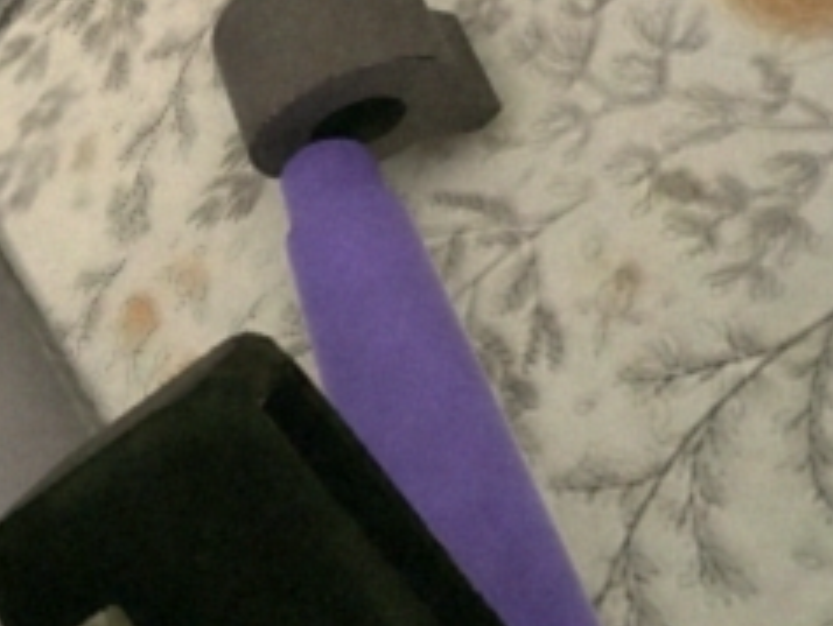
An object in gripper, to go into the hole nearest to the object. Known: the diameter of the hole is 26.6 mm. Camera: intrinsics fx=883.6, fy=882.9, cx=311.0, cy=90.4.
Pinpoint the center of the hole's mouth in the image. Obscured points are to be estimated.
[358, 125]
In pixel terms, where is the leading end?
[326, 173]
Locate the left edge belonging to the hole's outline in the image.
[310, 144]
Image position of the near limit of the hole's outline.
[351, 103]
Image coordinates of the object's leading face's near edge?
[313, 140]
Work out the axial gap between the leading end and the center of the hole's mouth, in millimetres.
9.1
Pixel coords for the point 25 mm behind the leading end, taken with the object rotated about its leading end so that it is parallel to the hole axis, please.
[361, 263]
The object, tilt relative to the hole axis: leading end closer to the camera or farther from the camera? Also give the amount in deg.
20° farther
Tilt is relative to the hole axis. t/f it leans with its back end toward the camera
true
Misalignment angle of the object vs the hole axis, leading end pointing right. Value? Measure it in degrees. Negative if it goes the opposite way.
0
